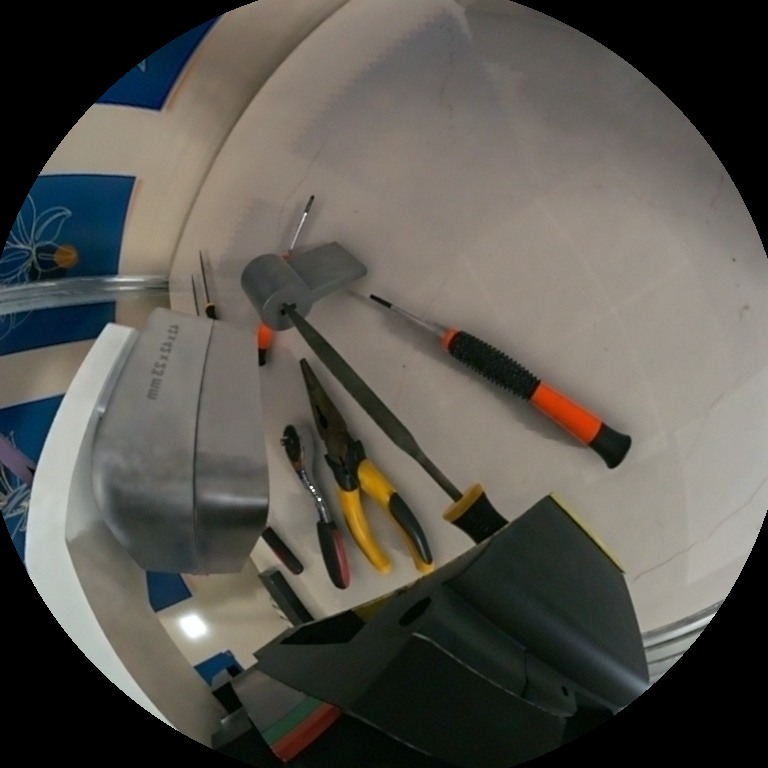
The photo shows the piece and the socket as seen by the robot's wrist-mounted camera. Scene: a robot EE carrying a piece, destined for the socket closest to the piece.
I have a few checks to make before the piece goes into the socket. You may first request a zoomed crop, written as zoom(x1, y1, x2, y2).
zoom(240, 260, 340, 360)
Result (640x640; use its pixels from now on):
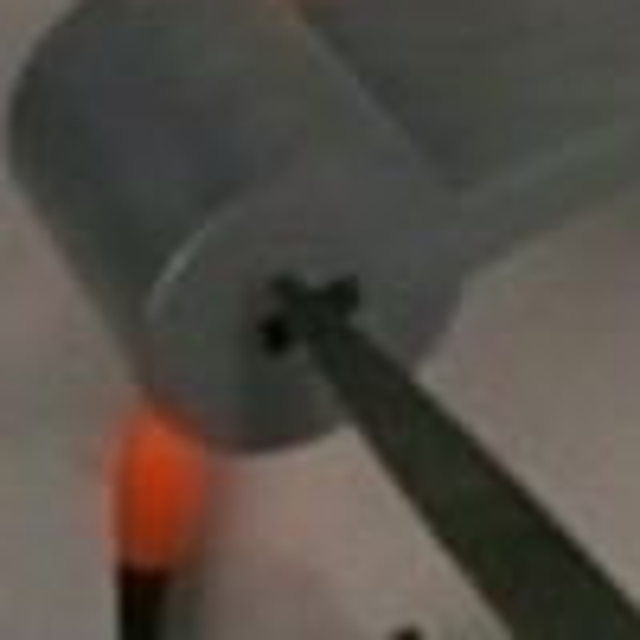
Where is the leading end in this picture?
(278, 280)
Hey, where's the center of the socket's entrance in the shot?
(311, 315)
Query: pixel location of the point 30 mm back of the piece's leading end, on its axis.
(485, 522)
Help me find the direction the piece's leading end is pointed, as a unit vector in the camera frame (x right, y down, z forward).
[-0.65, -0.69, 0.31]
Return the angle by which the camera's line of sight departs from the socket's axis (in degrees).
47 deg
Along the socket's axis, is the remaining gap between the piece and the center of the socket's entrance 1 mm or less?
no
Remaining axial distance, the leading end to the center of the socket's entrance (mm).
4 mm
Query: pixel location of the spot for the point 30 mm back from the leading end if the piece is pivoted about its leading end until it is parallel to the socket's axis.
(468, 535)
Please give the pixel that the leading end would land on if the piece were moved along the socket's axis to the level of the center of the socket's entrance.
(257, 251)
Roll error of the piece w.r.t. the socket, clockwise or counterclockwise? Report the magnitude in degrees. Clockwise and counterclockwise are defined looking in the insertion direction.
Hard to tell from this view: probably between 10 deg clockwise and 19 deg counterclockwise. I'd look again from closer, or from another side.
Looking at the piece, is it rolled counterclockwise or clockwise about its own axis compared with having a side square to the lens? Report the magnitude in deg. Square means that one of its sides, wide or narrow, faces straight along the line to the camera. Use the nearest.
Can't tell exactly from this view: somewhere between 30 deg clockwise and 0 deg. A closer look or another angle would help.
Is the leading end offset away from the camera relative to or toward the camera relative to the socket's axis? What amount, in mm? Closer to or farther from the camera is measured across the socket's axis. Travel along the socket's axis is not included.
toward, 10 mm
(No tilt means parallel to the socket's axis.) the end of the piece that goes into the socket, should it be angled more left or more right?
right
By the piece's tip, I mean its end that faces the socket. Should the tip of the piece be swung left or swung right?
It should be swung right.
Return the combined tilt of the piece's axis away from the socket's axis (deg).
3 deg
